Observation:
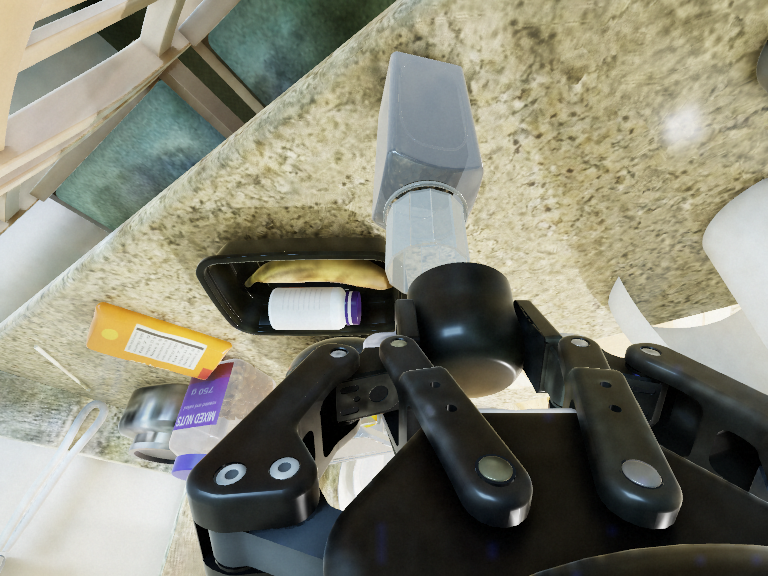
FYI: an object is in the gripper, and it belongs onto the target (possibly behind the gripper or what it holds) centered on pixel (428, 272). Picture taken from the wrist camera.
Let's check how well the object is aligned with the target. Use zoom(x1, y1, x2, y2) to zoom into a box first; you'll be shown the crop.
zoom(340, 190, 580, 430)
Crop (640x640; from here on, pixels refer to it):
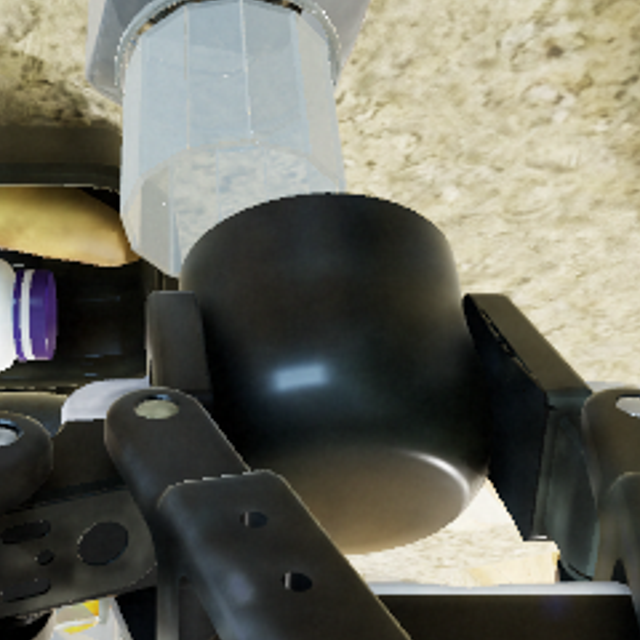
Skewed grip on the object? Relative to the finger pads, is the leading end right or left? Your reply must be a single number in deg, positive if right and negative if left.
2
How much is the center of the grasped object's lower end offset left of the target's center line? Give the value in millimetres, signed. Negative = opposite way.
-12.7
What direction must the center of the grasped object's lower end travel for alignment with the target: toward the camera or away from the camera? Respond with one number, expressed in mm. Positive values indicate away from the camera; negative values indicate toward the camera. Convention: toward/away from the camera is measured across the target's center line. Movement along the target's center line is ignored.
-3.2
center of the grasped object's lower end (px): (314, 282)
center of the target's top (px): (235, 219)
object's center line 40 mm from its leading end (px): (335, 500)
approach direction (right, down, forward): [0.03, -0.79, 0.61]
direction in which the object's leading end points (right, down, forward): [0.04, -0.79, 0.61]
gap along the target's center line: 12.9 mm
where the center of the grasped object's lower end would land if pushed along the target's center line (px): (308, 224)
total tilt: 1°
